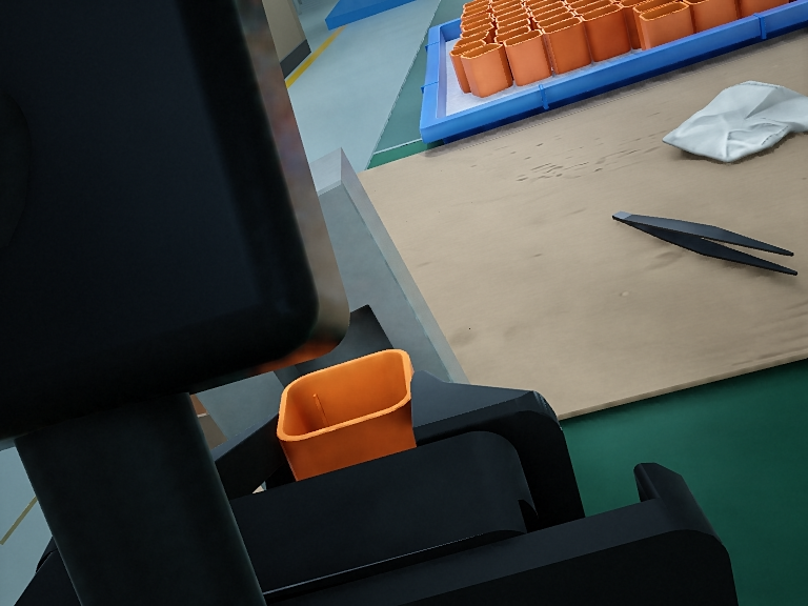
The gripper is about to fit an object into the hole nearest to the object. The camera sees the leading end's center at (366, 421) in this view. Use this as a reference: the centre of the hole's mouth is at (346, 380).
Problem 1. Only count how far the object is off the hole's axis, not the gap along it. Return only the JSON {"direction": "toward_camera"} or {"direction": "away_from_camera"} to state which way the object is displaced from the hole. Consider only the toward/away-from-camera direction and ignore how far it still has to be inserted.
{"direction": "toward_camera"}
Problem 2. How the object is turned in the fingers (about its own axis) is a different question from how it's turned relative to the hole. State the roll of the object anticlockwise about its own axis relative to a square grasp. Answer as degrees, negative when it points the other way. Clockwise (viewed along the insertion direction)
0.5
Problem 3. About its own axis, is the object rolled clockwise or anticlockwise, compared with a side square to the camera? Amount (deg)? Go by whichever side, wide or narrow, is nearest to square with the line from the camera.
Anticlockwise, 15.8°
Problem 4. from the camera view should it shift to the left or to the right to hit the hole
to the left
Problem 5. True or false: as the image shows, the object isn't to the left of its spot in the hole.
True
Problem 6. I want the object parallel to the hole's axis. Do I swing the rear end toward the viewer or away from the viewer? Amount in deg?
Away, 4.2°
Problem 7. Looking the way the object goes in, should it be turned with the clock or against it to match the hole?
Against it
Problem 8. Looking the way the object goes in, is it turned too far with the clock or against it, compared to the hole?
With it
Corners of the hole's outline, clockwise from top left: (262, 355), (368, 303), (426, 404), (326, 451)
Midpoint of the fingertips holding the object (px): (357, 415)
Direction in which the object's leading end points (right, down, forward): [-0.06, -0.34, 0.94]
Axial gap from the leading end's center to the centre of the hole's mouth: 25.8 mm
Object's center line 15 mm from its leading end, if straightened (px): (368, 455)
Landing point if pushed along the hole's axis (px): (364, 372)
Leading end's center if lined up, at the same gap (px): (346, 430)
